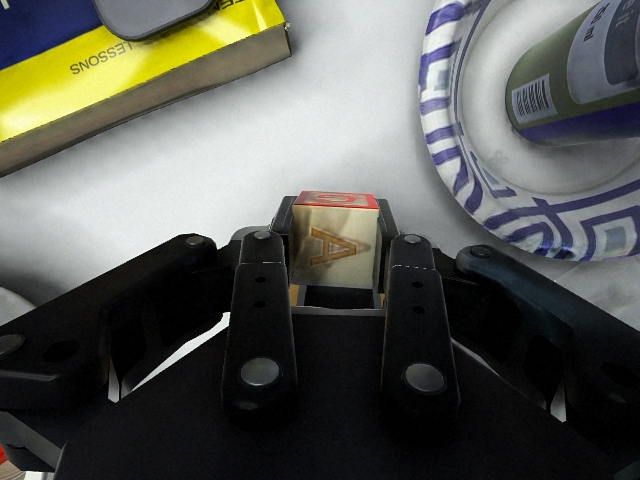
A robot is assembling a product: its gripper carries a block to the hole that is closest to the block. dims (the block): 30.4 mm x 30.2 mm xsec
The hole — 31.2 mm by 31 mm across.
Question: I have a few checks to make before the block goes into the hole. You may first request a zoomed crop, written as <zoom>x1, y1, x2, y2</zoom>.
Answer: <zoom>210, 150, 440, 380</zoom>
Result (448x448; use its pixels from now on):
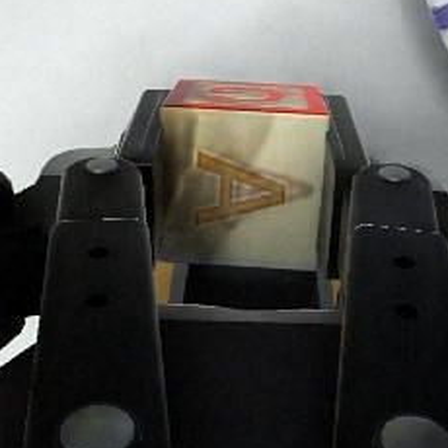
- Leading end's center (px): [238, 238]
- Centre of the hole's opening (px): [251, 307]
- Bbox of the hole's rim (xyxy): [176, 260, 326, 363]
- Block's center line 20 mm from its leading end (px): [243, 145]
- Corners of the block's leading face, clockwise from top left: [174, 210], [307, 218], [316, 273], [155, 262]
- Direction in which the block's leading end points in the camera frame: [-0.04, 0.96, 0.29]
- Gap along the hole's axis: 20.7 mm
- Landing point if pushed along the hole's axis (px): [233, 313]
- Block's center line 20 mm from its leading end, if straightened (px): [244, 156]
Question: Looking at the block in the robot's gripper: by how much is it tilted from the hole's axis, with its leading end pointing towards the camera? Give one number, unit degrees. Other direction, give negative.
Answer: 15
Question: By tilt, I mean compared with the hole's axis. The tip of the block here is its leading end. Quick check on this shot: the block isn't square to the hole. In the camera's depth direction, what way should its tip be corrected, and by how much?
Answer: Away from the camera, 15°
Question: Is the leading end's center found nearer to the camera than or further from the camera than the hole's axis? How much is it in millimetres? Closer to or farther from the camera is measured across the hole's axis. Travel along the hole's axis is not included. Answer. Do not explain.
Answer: 2.3 mm nearer
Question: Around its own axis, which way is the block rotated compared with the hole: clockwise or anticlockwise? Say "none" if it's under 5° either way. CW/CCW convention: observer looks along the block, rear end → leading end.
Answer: none
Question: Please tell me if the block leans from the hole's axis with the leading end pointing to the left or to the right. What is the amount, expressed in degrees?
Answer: 1° right
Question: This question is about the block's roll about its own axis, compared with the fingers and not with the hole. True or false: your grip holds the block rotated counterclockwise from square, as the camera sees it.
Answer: False
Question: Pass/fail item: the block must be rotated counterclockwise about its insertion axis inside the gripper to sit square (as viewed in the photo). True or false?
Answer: True
